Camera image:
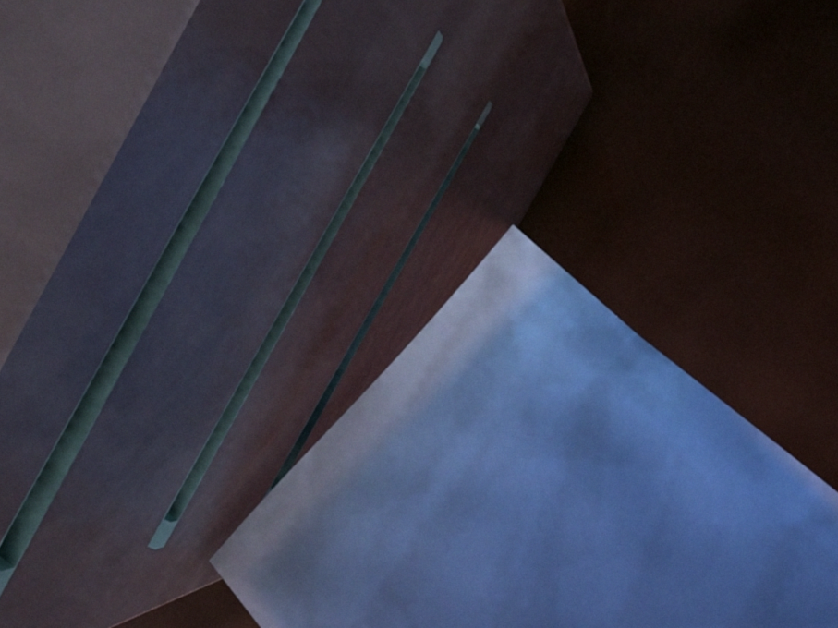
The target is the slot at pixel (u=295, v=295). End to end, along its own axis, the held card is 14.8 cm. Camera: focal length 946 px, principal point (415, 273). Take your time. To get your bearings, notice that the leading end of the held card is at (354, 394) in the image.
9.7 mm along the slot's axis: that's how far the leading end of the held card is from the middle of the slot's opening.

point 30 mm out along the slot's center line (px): (478, 408)
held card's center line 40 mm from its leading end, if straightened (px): (585, 542)
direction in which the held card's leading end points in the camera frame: [-0.65, -0.67, 0.35]
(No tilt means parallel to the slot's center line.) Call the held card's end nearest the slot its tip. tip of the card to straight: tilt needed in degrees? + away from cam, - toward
-2.3°
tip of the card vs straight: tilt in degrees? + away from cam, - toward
+2.3°
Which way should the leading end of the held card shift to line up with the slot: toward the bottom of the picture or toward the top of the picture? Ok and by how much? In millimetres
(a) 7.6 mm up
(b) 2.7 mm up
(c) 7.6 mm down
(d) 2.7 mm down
a
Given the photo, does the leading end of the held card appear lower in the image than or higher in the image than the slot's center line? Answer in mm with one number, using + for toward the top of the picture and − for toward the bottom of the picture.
-7.6
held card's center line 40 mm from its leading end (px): (537, 602)
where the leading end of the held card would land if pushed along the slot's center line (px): (304, 362)
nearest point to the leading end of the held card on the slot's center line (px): (352, 330)
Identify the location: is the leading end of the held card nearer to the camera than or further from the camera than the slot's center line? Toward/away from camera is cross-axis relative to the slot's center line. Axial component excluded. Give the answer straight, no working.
further
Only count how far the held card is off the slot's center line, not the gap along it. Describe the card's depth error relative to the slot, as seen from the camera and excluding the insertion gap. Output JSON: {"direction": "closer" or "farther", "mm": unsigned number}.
{"direction": "farther", "mm": 17.6}
